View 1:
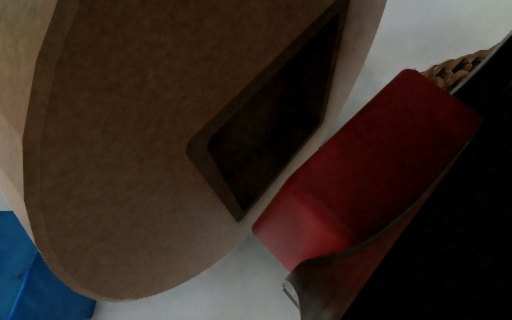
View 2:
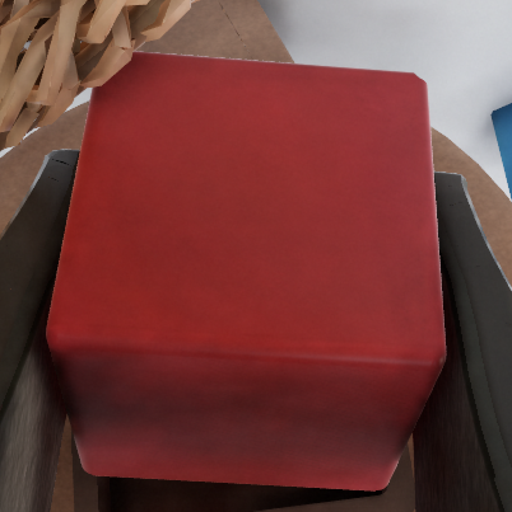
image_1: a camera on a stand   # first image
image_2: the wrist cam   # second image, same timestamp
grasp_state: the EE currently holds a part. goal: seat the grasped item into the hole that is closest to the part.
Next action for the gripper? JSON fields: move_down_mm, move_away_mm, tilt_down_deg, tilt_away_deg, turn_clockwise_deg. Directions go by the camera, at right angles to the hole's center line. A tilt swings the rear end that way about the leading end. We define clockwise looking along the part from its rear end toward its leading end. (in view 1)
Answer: {"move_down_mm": -2.2, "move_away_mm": 1.7, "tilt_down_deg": -11, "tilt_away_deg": -8, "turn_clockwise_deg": -9}
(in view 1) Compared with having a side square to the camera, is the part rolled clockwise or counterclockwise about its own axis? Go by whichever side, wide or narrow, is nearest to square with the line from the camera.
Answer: Clockwise
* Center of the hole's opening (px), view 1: (283, 130)
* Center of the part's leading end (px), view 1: (316, 158)
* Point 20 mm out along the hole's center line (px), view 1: (336, 162)
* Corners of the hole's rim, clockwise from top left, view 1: (204, 143), (341, 8), (319, 124), (243, 212)
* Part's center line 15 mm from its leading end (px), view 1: (354, 194)
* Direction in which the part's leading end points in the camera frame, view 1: [-0.69, -0.69, 0.21]
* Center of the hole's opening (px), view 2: (232, 368)
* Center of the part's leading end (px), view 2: (243, 350)
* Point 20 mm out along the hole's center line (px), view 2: (226, 341)
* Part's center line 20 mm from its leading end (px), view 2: (249, 292)
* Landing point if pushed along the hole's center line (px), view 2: (246, 369)
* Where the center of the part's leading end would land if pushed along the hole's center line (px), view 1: (278, 135)
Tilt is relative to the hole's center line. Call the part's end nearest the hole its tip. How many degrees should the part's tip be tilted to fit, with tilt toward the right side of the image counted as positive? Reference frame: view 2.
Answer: 4°
